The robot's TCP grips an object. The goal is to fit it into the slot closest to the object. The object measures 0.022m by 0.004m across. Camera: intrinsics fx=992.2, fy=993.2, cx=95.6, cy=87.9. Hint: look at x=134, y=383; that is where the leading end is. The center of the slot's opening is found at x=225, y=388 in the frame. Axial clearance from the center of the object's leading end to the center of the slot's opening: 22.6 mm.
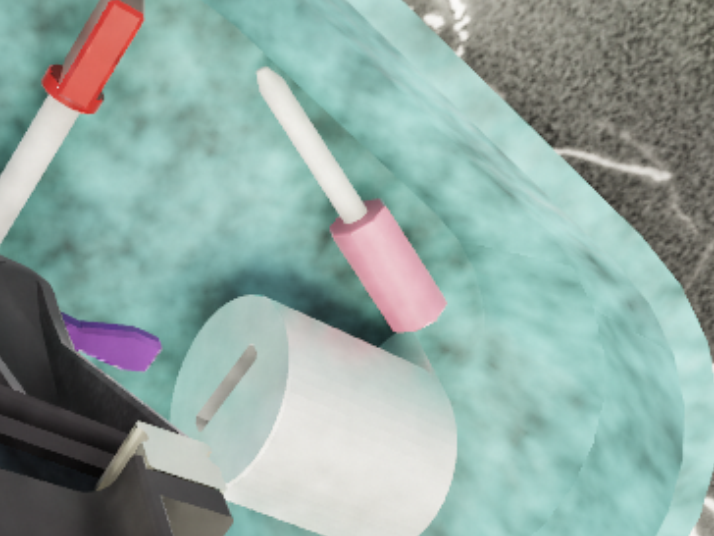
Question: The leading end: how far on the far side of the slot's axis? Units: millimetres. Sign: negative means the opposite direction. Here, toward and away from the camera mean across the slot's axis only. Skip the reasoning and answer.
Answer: -3.0
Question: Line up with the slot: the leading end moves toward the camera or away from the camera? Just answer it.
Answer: Away
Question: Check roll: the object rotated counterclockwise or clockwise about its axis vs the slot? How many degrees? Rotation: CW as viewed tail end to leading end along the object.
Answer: Counterclockwise, 3 degrees
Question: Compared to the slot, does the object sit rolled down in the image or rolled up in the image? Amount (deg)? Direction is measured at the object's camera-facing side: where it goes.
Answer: Up, 3 degrees
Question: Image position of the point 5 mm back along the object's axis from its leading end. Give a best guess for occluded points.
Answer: x=113, y=374
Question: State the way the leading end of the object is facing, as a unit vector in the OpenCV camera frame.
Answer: [0.83, 0.46, 0.31]
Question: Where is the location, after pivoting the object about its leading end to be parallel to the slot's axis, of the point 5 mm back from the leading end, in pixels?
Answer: x=113, y=375
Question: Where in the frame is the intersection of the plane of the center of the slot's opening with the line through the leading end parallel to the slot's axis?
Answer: x=223, y=418
